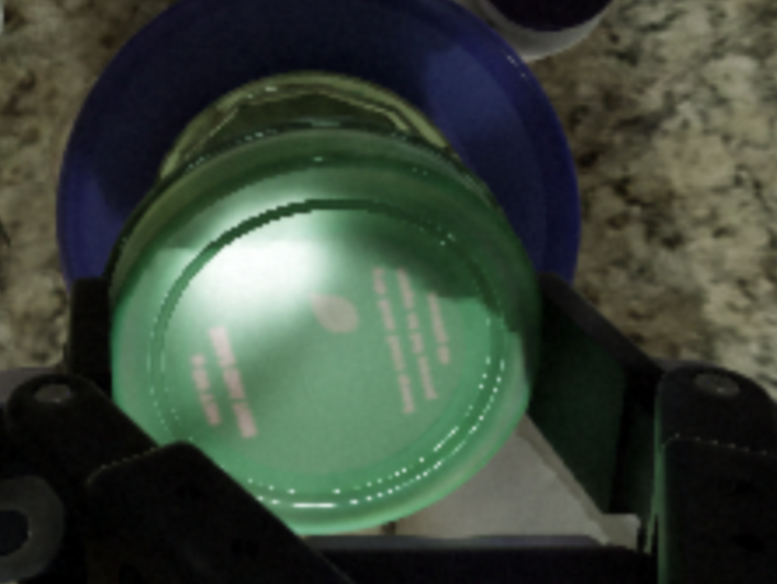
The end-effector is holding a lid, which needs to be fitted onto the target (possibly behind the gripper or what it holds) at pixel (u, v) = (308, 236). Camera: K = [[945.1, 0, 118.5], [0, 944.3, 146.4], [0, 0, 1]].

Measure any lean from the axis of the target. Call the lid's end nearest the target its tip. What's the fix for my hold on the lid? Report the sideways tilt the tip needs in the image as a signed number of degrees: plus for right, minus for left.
8°
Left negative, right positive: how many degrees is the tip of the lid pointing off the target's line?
-8°
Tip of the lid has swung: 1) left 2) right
1
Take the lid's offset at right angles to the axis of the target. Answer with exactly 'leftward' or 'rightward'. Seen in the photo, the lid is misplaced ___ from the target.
leftward
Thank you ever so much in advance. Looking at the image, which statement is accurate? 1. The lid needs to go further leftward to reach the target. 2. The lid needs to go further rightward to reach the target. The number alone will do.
2
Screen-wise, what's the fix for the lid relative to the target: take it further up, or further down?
Take it further up on the screen.
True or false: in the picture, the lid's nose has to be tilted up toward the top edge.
False
